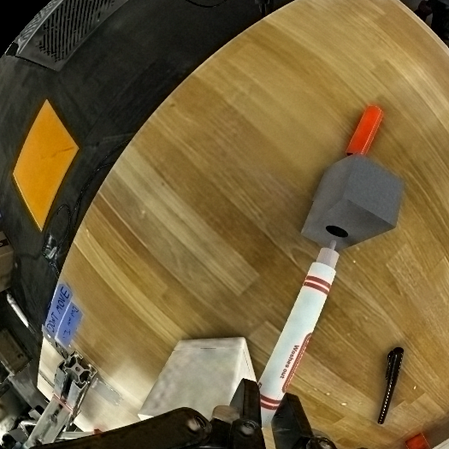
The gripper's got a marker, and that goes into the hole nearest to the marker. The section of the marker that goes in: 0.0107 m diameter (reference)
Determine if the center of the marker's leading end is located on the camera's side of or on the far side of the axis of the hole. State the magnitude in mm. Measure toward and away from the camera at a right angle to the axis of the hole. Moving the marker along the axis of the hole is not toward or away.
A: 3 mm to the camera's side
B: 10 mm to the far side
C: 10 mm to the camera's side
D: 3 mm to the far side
D
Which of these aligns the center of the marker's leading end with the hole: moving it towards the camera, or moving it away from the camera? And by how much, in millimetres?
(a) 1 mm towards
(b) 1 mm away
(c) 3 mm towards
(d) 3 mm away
c
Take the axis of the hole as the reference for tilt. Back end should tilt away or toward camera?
away
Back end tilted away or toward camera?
toward
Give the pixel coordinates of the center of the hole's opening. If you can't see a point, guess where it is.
[336, 231]
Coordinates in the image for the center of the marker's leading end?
[334, 240]
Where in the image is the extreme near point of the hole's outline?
[338, 227]
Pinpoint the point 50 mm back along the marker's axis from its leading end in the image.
[300, 324]
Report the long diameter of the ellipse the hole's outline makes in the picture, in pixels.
24 px
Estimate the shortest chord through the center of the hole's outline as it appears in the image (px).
9 px
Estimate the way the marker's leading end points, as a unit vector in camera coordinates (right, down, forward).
[0.40, -0.87, 0.27]
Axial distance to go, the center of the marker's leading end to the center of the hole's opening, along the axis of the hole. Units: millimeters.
4 mm
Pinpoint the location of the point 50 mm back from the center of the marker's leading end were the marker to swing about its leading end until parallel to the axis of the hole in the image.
[301, 324]
